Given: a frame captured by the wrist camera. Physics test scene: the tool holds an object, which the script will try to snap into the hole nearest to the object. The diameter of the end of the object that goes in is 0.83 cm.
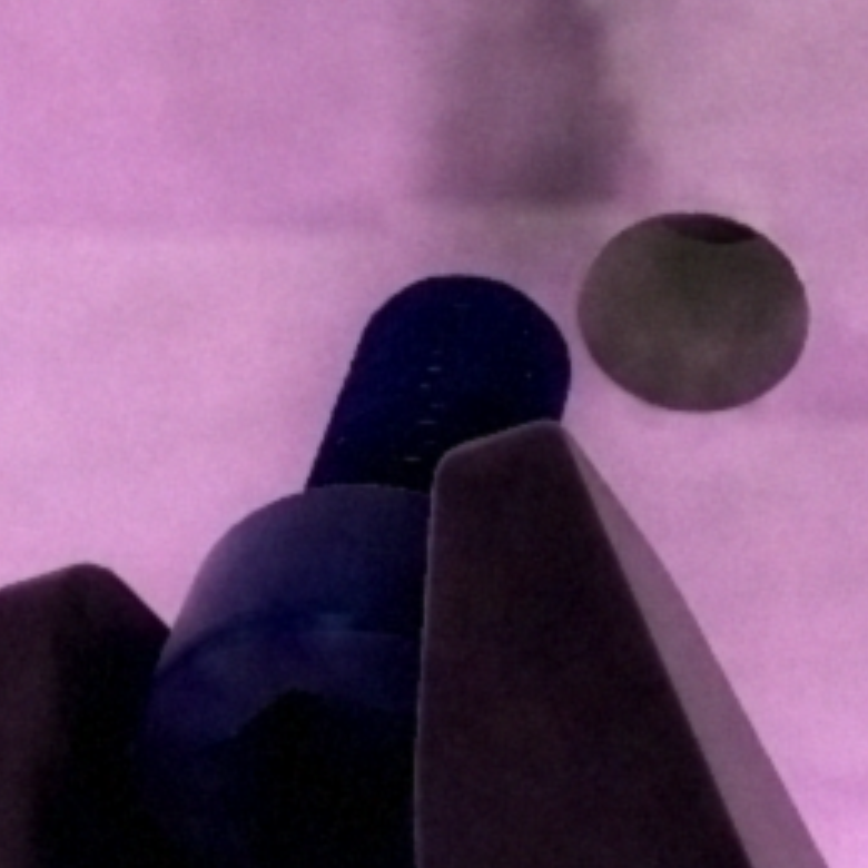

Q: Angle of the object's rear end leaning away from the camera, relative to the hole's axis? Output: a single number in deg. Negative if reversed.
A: -4

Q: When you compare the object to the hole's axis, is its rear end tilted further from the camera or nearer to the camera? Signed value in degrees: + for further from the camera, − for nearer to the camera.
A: -4
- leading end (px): (465, 364)
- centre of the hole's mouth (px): (692, 315)
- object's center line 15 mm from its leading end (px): (399, 563)
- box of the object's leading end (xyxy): [360, 267, 572, 458]
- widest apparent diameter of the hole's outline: 227 px
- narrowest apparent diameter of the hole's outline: 191 px
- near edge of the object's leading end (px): (485, 269)
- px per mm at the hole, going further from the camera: 21.7
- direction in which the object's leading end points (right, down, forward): [0.19, -0.45, 0.87]

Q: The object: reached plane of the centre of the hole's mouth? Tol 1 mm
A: no
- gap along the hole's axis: 5 mm
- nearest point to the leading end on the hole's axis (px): (680, 386)
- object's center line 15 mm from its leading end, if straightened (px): (400, 590)
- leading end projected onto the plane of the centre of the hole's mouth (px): (485, 295)
